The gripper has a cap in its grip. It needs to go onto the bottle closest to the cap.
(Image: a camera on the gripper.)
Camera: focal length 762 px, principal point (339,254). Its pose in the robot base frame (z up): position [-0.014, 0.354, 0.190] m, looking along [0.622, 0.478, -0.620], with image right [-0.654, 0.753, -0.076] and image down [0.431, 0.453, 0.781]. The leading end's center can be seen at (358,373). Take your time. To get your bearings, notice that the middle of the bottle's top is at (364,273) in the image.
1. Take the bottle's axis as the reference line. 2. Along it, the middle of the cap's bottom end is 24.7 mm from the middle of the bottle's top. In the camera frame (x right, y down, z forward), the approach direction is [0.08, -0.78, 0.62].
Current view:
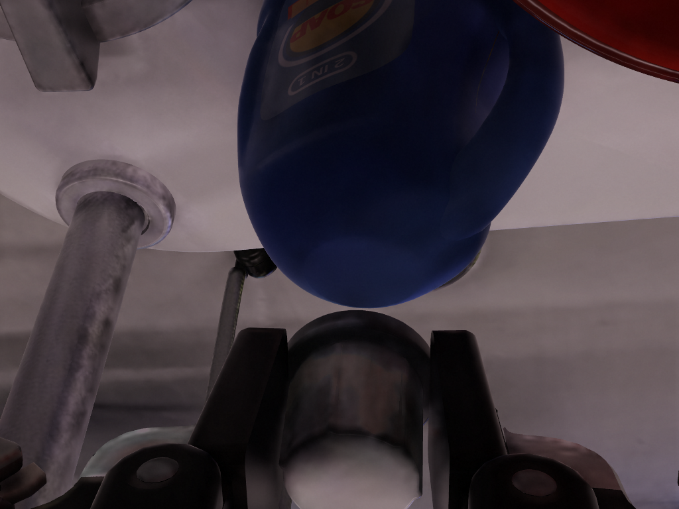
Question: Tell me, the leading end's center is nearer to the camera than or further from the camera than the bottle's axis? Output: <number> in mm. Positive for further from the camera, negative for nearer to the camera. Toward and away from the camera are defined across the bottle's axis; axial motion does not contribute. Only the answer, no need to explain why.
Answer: -5
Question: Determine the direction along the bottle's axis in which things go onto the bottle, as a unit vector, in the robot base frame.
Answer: [0.00, 0.00, -1.00]
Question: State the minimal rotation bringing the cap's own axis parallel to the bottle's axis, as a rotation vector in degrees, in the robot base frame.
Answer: [-14, 16, 0]
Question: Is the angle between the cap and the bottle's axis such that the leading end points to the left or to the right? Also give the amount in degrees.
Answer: 0°
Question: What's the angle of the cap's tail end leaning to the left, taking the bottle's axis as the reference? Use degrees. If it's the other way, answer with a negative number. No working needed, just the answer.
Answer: 0
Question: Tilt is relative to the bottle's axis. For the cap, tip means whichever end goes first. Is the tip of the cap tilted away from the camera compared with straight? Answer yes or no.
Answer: yes
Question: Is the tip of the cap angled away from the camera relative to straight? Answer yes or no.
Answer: yes
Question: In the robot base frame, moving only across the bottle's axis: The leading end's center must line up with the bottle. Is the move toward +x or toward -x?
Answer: +x
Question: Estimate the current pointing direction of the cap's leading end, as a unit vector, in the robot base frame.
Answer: [0.28, 0.24, -0.93]
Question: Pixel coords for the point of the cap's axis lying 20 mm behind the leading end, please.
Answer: (352,462)
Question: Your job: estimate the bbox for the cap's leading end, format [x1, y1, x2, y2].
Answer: [279, 307, 437, 432]
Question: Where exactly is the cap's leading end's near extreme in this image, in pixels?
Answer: (362,308)
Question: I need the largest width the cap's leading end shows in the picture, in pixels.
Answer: 158 px
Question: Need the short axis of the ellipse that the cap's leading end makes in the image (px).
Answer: 124 px
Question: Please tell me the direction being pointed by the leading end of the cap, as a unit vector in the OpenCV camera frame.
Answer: [0.07, -0.50, 0.86]
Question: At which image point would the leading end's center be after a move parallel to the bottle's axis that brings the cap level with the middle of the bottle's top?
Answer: (366,256)
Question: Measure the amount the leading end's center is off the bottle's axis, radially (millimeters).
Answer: 5 mm
